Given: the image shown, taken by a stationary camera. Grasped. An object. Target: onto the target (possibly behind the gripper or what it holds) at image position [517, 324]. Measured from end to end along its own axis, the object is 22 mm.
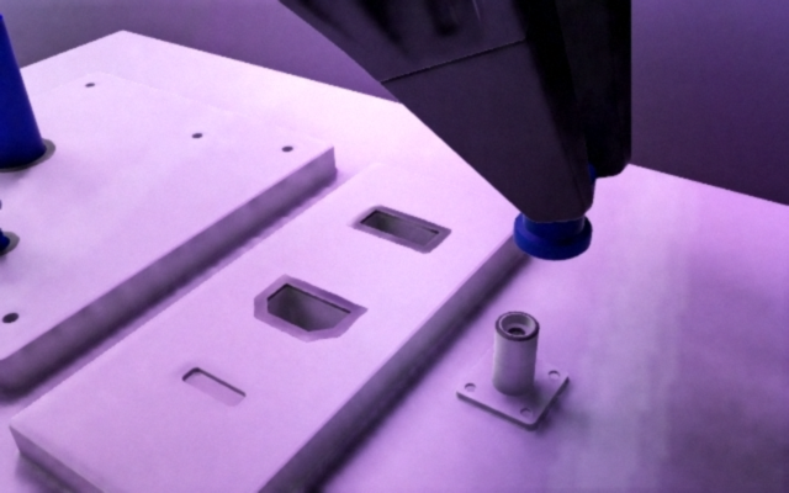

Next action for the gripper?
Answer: Shift the object 4.9 mm left and 8.4 mm toward the camera. Then guide it straight on.
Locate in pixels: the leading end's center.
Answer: [551, 239]
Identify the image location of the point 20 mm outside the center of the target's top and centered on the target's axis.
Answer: [524, 237]
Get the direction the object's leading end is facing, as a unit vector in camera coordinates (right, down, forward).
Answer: [0.04, 0.80, 0.59]
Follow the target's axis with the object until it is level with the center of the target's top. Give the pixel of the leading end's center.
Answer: [545, 299]
